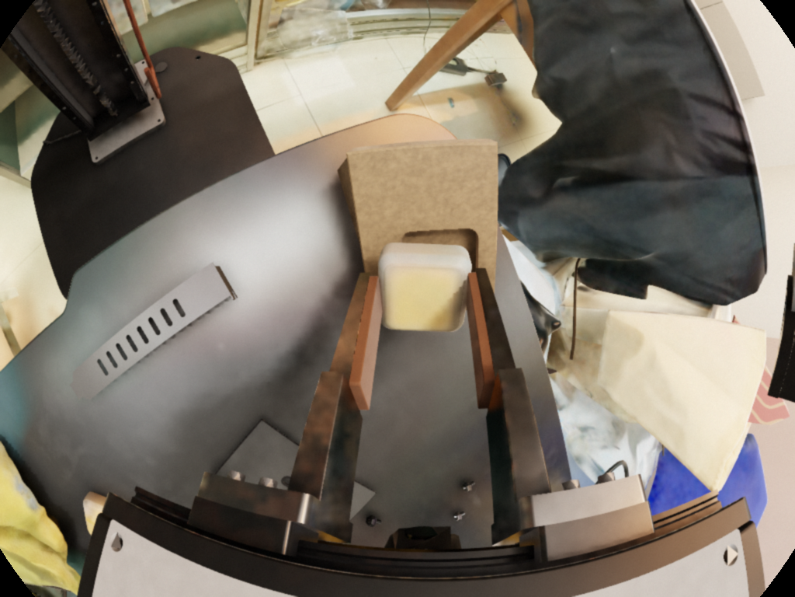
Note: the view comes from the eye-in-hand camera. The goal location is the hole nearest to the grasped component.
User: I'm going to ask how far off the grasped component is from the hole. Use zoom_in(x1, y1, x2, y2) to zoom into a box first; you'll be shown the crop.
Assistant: zoom_in(330, 150, 540, 360)
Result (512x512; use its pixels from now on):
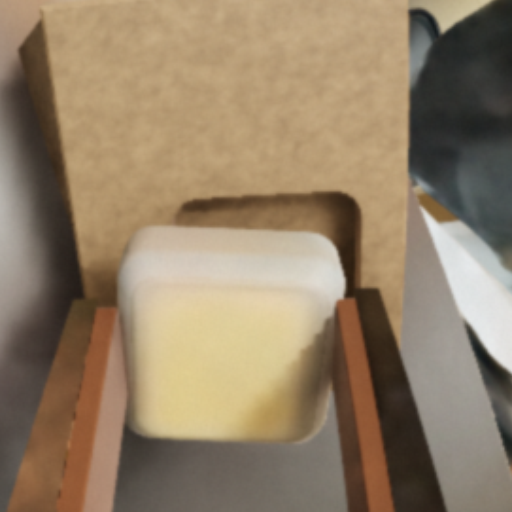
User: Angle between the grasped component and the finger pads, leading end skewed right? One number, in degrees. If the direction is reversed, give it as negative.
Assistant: 0
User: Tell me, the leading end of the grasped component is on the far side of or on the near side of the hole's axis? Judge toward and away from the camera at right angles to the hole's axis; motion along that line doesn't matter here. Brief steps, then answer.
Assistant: Leading end at (227, 321), hole at (269, 281)
Gap along the axis ≈ 22.5 mm
Pushed straight in, it lands at (228, 262)
Its miss has a component of 20.9 px to the near side
Scale that way ≈ 4.74 px/mm
Offset = 20.9 / 4.74 = 4.4 mm
Answer: Near side
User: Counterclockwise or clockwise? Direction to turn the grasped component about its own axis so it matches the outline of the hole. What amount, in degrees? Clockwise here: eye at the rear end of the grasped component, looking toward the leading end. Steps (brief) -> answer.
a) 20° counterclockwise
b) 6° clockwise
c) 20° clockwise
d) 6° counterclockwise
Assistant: Across its leading end, its midline runs from (125, 317) to (329, 327)
Matched to the hole, that would run from (125, 326) to (330, 317)
So it's rolled about 6° clockwise
Answer: d
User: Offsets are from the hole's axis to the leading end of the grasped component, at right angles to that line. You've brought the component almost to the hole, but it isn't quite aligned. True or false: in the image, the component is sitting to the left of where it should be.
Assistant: True
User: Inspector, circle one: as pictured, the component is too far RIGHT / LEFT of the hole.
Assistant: Left
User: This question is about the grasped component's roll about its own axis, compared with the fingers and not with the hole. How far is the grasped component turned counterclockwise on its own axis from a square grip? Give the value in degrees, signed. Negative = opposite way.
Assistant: -6
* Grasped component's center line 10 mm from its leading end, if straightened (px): (227, 354)
